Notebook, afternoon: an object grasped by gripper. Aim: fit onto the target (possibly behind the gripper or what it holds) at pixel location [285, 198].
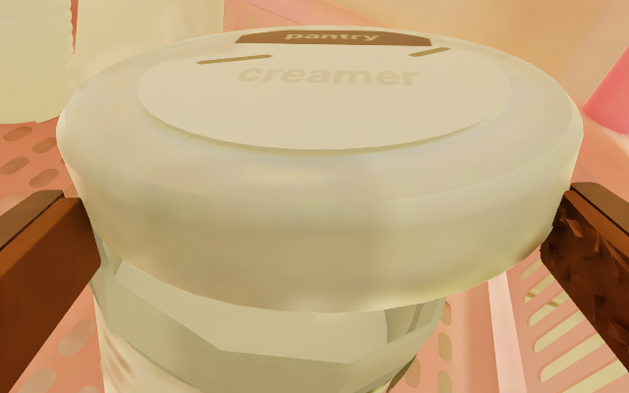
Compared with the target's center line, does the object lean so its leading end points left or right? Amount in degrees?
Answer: right, 18.1°
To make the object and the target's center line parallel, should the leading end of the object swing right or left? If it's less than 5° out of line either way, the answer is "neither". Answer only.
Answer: left
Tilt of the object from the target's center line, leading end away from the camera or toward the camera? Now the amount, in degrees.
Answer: toward, 3.0°
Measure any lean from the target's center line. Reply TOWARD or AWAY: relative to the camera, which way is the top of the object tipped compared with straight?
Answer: AWAY
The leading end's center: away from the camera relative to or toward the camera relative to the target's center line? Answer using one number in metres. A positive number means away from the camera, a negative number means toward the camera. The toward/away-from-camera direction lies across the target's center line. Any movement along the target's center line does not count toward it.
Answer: 0.0011
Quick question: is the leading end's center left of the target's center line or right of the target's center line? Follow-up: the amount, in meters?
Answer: right, 0.0040 m
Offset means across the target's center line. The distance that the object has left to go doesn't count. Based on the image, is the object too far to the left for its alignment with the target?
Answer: No
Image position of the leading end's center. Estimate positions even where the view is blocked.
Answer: (320, 152)
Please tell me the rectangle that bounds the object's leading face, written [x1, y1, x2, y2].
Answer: [88, 81, 560, 321]
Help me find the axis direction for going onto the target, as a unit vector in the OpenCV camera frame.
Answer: [-0.28, 0.74, 0.61]
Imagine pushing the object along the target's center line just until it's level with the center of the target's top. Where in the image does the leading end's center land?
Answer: (303, 201)
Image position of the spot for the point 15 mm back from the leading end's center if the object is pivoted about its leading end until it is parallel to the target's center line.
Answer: (344, 87)
